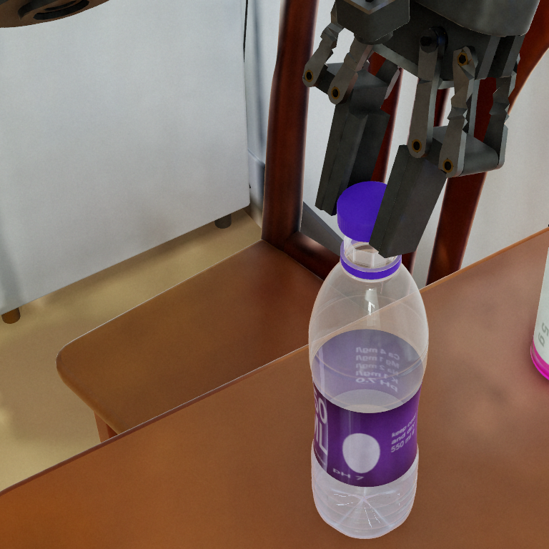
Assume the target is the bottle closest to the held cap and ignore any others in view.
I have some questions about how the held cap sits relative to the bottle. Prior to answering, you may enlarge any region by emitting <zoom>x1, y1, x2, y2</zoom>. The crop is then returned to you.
<zoom>300, 150, 410, 260</zoom>
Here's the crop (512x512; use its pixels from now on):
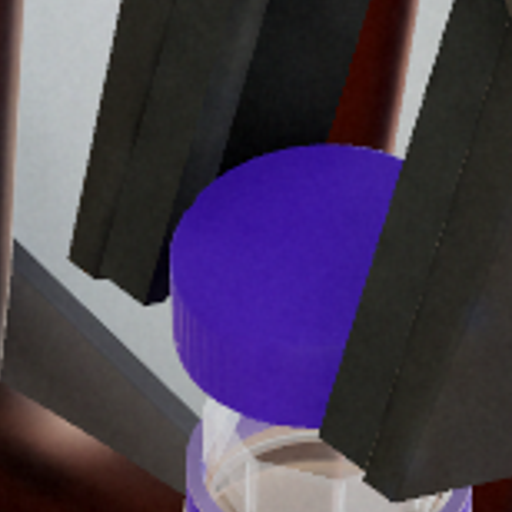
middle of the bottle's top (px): (331, 402)
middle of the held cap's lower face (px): (325, 321)
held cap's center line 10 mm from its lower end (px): (319, 253)
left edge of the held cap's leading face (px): (173, 327)
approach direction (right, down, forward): [0.04, 0.72, 0.69]
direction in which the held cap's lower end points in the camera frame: [0.13, 0.68, 0.72]
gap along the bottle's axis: 0.9 cm
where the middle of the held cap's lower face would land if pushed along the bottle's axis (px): (323, 382)
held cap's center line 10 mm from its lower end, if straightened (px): (327, 250)
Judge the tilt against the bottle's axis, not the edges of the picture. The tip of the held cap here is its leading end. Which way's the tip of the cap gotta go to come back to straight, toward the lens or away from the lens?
Toward
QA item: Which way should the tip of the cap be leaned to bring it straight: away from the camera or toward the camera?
The tip should be leaned 3° toward the camera.
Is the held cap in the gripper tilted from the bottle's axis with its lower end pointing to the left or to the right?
right
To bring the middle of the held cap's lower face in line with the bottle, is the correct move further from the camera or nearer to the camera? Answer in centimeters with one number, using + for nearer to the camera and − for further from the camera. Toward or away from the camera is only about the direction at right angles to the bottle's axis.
+0.3
